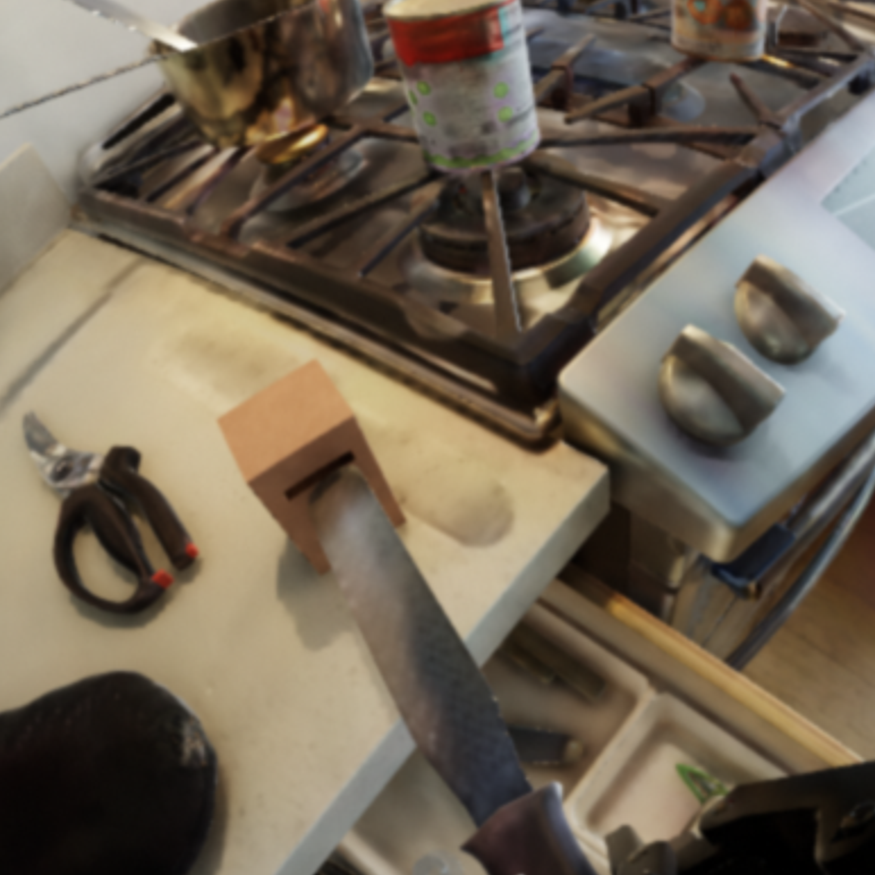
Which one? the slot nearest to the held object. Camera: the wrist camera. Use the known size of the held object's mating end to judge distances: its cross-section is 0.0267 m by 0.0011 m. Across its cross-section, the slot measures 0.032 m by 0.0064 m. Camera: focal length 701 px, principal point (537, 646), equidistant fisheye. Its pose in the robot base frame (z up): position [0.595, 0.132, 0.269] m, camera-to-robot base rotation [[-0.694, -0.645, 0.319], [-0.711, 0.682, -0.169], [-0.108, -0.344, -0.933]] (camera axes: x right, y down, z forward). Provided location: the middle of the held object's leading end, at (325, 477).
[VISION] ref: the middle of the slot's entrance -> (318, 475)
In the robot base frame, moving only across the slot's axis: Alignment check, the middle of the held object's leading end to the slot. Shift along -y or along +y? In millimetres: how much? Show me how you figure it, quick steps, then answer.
Move right ≈ -1.8 mm, along [-0.19, -0.98, -0.03]
Move to the far side ≈ -1.6 mm, along [0.01, 0.03, -1.00]
y: -1.8 × -0.98 + -1.6 × 0.03 = 1.7 mm
=> +y, 1.7 mm

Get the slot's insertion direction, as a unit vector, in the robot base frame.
[0.98, -0.19, 0.00]

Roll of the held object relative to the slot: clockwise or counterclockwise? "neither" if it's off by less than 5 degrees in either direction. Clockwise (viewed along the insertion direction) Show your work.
Across its leading end, its midline runs from (311, 490) to (339, 465)
Matched to the slot, that would run from (309, 487) to (342, 468)
So it's rolled about 13° counterclockwise
=> Counterclockwise

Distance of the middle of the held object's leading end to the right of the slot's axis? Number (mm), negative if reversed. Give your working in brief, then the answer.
Leading end at (325, 477), slot at (318, 475)
Gap along the axis ≈ 1.7 mm
Pushed straight in, it lands at (324, 475)
Its miss has a component of 4.5 px right
Scale that way ≈ 2.55 px/mm
Offset = 4.5 / 2.55 = 1.8 mm
=> 1.8

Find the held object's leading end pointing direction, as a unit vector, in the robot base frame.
[0.96, -0.22, -0.18]

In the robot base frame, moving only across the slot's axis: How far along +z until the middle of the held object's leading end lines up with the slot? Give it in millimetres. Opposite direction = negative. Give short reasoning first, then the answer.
Move right ≈ -1.8 mm, along [-0.19, -0.98, -0.03]
Move to the far side ≈ -1.6 mm, along [0.01, 0.03, -1.00]
z: -1.8 × -0.03 + -1.6 × -1.0 = 1.7 mm
=> 1.7

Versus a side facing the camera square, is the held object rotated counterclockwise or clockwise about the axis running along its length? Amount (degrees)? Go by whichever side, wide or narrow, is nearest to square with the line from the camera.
Counterclockwise, 16 degrees

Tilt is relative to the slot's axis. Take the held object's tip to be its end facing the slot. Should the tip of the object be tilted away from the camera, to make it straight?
No

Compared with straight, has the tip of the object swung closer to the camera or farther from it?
farther

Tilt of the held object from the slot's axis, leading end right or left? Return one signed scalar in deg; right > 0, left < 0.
2

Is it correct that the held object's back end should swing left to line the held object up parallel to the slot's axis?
No
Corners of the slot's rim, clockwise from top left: (281, 492), (351, 449), (356, 458), (287, 501)
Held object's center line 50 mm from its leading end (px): (368, 557)
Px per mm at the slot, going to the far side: 1.7
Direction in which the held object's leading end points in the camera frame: [-0.49, -0.71, 0.51]
